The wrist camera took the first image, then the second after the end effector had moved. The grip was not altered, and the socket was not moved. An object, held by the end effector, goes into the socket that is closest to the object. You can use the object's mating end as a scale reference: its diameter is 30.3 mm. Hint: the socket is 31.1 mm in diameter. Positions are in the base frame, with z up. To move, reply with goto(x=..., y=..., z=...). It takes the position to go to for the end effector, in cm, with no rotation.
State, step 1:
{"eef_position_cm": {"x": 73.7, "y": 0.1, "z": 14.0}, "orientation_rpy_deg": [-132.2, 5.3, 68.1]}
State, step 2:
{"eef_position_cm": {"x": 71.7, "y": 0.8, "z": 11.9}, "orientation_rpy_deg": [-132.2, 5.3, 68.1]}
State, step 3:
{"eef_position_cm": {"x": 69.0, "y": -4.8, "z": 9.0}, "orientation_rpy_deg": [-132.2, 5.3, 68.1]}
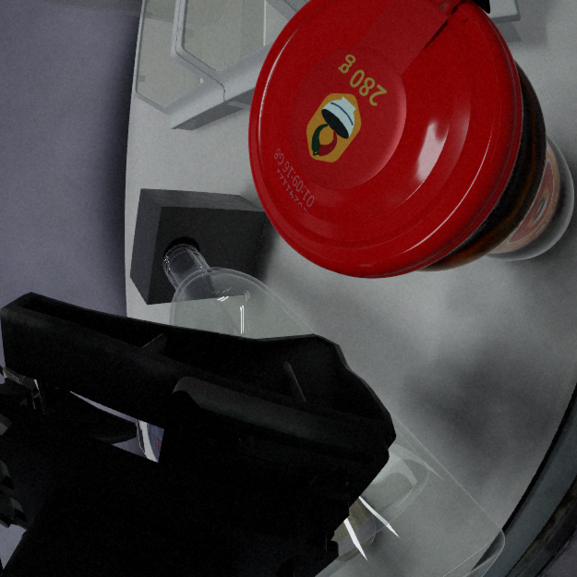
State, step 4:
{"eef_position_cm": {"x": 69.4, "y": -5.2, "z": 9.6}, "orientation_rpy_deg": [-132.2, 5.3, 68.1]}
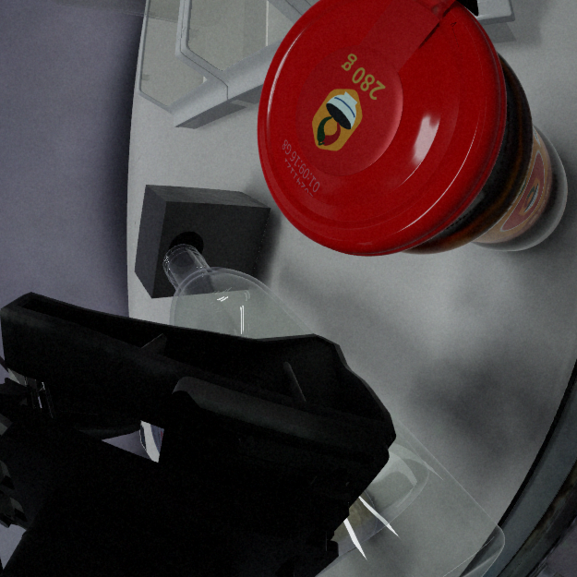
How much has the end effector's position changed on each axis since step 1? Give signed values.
{"x": -4.3, "y": -5.3, "z": -4.4}
